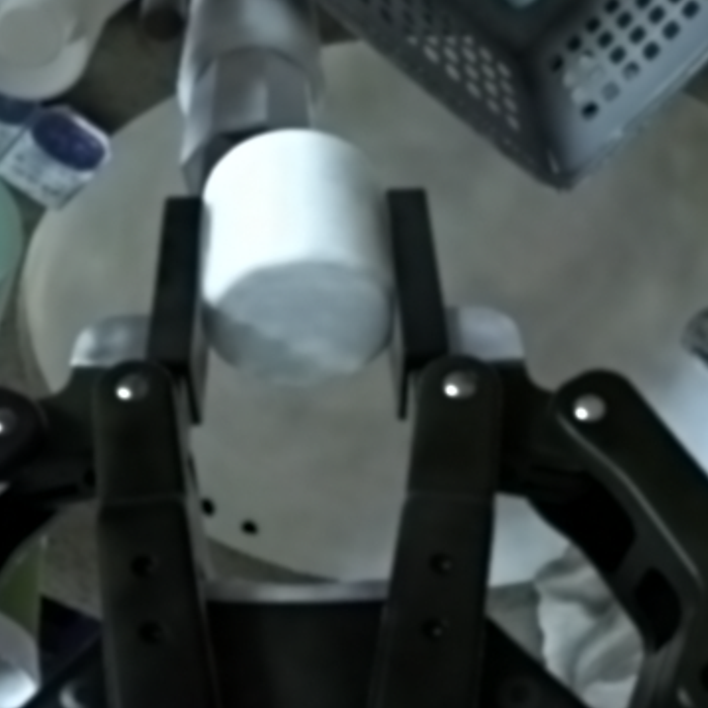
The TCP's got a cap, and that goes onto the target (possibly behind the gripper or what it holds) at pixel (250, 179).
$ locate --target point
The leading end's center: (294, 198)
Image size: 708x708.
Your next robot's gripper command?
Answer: Tilt the cap's back end 2.6° nearer to the camera, pivoting on its leading end. Shift the cap 9 mm to the left and 3 mm further from the camera. Then slide it straight on.
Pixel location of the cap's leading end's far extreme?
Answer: (294, 263)
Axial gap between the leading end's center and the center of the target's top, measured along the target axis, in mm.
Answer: 12 mm
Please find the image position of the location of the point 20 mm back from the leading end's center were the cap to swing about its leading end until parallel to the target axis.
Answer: (297, 265)
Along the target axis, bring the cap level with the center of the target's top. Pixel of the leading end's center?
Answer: (292, 165)
